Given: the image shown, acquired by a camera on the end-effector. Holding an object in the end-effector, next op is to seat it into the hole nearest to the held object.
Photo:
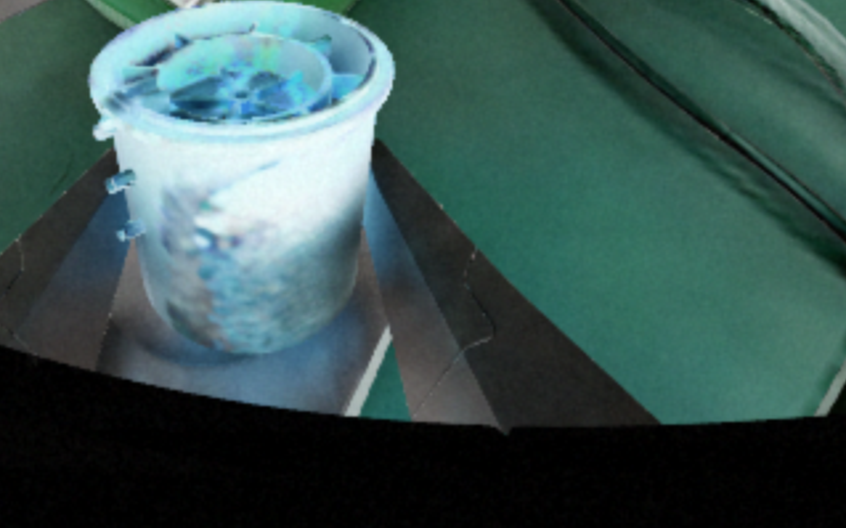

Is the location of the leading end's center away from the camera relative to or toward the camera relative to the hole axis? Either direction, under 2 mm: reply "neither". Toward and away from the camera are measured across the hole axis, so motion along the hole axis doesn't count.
toward
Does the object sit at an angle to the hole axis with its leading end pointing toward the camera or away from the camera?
toward
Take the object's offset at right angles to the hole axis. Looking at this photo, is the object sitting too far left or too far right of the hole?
It's sitting too far right.
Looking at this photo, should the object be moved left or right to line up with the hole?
It should be moved left.
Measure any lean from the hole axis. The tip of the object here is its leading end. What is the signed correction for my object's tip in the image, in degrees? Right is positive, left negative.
-2°
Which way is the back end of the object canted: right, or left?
It's canted left.
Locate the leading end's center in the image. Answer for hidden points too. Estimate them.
(248, 254)
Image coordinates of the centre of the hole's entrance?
(208, 249)
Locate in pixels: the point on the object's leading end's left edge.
(142, 260)
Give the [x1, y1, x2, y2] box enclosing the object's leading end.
[142, 182, 356, 355]
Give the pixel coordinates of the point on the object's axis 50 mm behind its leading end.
(240, 73)
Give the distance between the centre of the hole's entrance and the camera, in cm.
13.7 cm
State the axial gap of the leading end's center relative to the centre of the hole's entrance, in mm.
5.4 mm
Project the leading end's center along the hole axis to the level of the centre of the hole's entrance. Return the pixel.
(248, 265)
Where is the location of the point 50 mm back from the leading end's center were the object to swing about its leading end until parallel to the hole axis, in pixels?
(250, 104)
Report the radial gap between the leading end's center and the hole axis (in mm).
10.9 mm
